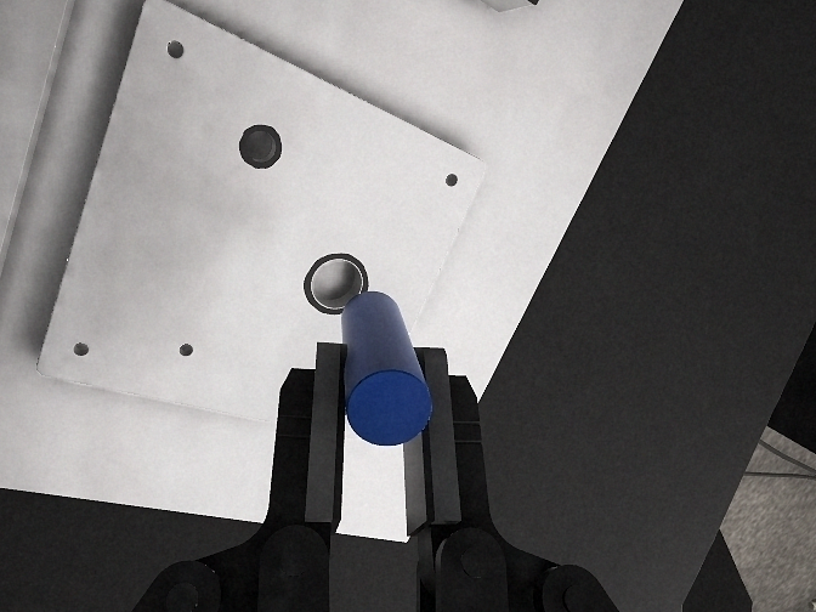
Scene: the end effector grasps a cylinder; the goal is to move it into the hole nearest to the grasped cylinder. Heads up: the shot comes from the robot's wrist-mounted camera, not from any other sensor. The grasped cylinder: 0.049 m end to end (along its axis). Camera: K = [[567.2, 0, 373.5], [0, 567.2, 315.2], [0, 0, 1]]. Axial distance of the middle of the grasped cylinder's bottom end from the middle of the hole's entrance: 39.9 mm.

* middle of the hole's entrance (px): [337, 284]
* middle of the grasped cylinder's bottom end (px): [371, 319]
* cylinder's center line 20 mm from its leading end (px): [377, 348]
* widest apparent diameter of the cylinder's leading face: 60 px
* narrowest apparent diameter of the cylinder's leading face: 56 px
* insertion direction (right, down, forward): [-0.31, -0.36, 0.88]
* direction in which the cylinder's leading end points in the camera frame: [-0.07, -0.33, 0.94]
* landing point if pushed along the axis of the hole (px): [334, 275]
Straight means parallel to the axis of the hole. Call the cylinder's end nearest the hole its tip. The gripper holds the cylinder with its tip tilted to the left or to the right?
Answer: The tip is tilted to the right.
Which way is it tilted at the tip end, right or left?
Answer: right
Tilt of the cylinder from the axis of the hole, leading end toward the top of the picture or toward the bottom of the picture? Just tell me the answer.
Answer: down
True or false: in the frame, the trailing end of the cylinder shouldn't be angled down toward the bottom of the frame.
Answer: False
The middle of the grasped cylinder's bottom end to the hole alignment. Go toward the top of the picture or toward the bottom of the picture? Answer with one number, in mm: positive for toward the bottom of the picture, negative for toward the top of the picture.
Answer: 3
